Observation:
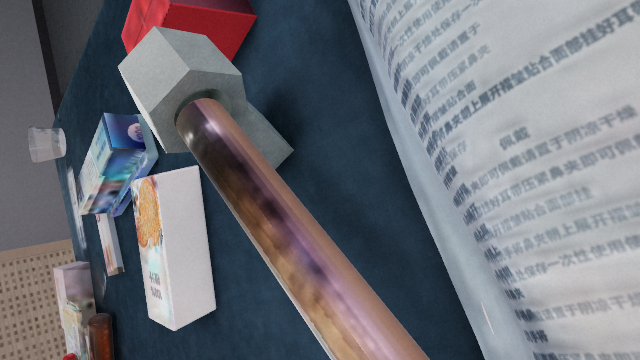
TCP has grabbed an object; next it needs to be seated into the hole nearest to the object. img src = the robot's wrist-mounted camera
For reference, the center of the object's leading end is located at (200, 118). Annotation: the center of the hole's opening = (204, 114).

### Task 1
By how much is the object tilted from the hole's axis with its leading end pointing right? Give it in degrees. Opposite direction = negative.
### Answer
0
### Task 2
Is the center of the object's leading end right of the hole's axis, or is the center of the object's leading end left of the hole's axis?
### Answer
Left
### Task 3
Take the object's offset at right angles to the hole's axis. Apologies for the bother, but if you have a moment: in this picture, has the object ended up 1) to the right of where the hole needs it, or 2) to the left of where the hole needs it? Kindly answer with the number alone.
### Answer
2
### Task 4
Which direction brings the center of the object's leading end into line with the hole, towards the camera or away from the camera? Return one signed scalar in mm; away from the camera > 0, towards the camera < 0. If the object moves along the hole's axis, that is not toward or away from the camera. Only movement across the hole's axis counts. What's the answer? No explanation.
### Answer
0
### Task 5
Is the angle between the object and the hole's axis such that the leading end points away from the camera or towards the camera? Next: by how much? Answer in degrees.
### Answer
Away, 1°
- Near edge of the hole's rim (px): (189, 95)
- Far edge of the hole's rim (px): (216, 132)
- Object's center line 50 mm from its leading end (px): (251, 188)
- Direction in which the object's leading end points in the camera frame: [-0.58, -0.65, 0.50]
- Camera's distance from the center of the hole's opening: 19.3 cm
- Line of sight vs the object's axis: 43°
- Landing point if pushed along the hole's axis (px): (199, 118)
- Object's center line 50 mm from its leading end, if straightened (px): (252, 188)
